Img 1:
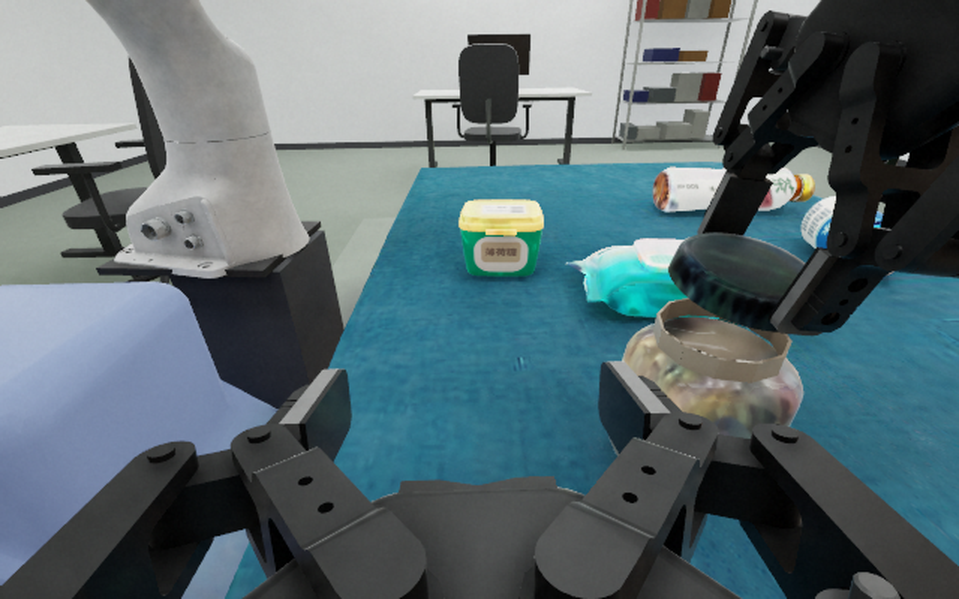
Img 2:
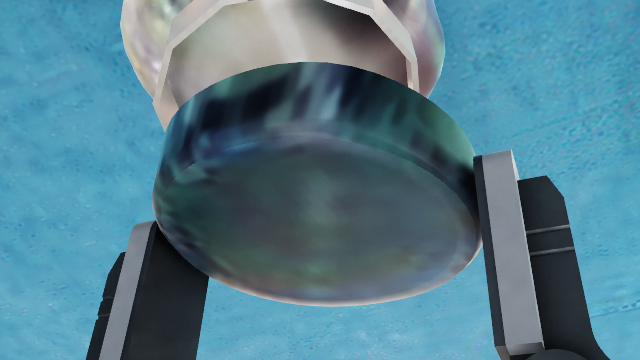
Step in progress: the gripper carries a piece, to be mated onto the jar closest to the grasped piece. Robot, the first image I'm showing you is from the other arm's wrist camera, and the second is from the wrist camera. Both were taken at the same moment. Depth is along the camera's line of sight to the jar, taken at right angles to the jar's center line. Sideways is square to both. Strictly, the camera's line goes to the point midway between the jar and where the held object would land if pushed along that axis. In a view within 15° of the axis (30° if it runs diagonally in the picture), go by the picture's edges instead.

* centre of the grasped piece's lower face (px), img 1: (736, 287)
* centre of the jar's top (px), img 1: (721, 326)
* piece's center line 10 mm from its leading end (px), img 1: (746, 271)
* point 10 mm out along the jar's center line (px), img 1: (726, 309)
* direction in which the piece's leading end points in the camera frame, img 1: [-0.13, 0.78, 0.61]
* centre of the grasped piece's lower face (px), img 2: (322, 178)
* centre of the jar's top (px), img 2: (289, 111)
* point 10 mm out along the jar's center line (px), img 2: (290, 139)
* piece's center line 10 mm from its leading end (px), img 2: (320, 218)
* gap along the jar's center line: 19.6 mm
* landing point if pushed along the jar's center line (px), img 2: (318, 120)
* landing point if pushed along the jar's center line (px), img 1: (726, 320)
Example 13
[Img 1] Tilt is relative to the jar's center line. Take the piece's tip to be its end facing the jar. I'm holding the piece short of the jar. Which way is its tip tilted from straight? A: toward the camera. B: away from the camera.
B
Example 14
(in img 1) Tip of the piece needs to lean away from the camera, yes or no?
No
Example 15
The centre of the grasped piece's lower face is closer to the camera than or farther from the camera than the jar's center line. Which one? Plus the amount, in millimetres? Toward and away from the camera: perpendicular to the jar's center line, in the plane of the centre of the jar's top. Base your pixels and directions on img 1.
farther, 7.1 mm
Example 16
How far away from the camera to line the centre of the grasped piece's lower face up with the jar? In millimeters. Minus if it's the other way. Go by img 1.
-7.1
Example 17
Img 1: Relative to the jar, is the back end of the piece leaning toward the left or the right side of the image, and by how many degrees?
Toward the right side, 11.6 degrees
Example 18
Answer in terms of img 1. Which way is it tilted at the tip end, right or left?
left
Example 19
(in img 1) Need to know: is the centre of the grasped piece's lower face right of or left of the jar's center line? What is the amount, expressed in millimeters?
right, 1.5 mm
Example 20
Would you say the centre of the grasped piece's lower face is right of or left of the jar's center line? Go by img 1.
right
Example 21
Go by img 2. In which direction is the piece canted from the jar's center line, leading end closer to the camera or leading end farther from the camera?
closer
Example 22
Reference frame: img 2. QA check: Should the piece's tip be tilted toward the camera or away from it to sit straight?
The tip should be tilted 10.8° away from the camera.
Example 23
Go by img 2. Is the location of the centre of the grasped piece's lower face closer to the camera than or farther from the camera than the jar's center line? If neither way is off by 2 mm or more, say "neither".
farther
